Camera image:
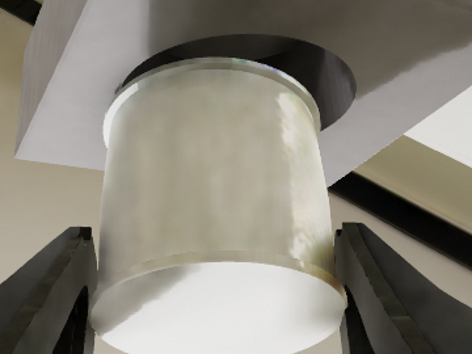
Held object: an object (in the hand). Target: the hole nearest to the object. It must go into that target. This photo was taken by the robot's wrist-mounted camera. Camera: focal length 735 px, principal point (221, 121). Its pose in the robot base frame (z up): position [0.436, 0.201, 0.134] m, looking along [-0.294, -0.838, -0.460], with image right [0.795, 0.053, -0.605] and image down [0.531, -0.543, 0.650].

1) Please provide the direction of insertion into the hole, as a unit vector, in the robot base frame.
[-0.64, 0.08, -0.76]
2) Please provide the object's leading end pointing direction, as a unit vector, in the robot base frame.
[-0.63, -0.09, -0.77]
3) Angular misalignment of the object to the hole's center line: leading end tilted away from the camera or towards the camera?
away
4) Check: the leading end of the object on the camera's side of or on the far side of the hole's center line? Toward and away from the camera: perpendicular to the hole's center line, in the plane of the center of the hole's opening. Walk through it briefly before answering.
Leading end at (212, 128), hole at (237, 101)
Gap along the axis ≈ 4.4 mm
Pushed straight in, it lands at (211, 111)
Its miss has a component of 8.7 px away from the camera
Scale that way ≈ 2.14 px/mm
Offset = 8.7 / 2.14 = 4.1 mm
Answer: far side
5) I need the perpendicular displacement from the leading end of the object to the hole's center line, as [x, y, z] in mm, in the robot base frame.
[4.6, 4.5, -3.4]
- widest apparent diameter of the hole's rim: 238 px
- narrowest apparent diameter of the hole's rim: 117 px
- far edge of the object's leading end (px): (216, 187)
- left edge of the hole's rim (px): (119, 108)
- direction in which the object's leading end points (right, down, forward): [-0.03, -0.79, 0.62]
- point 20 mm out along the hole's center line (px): (242, 184)
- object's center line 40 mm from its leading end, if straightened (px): (220, 305)
